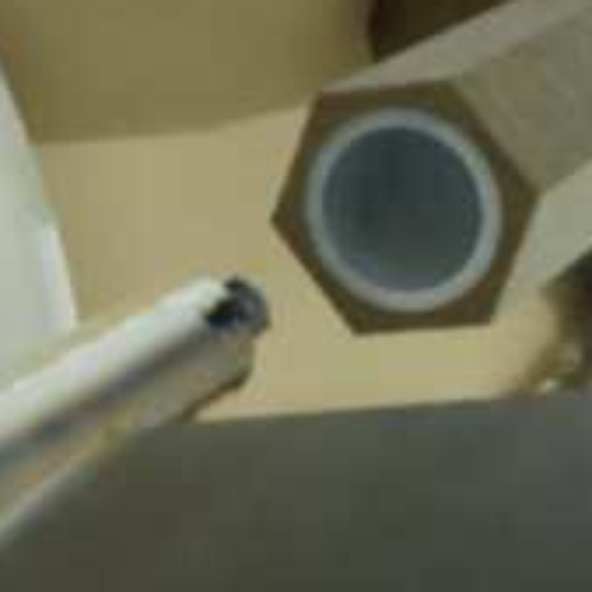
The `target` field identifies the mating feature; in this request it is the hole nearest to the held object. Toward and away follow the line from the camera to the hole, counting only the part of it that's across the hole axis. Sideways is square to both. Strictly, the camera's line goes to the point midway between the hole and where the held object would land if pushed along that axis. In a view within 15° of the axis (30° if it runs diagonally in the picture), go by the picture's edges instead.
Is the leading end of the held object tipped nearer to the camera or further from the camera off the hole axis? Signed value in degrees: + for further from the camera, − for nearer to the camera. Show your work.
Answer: Leading end at [260, 299]
30 mm back along its center line: [70, 416]
If it were straight, that would be at [86, 406]
The difference has a component of 19.6 px further from the camera
At about 13.86 px/mm, that's 19.6 / 13.86 = 1.4 mm
Its tail end leans asin(1.4 / 30) = 3° that way, so its leading end points nearer to the camera
=> -3

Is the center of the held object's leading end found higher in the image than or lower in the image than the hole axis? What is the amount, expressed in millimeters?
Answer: 0.2 mm lower

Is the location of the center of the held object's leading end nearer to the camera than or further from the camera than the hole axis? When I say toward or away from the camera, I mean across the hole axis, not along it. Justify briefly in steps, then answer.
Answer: Leading end at [260, 299], hole at [401, 210]
Gap along the axis ≈ 19.2 mm
Pushed straight in, it lands at [351, 243]
Its miss has a component of 60.5 px further from the camera
Scale that way ≈ 12.0 px/mm
Offset = 60.5 / 12.0 = 5.0 mm
=> Further

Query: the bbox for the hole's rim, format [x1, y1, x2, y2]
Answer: [322, 127, 481, 292]

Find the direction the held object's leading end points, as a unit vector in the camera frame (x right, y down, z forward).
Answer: [0.43, -0.19, 0.88]

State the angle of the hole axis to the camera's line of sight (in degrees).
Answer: 22
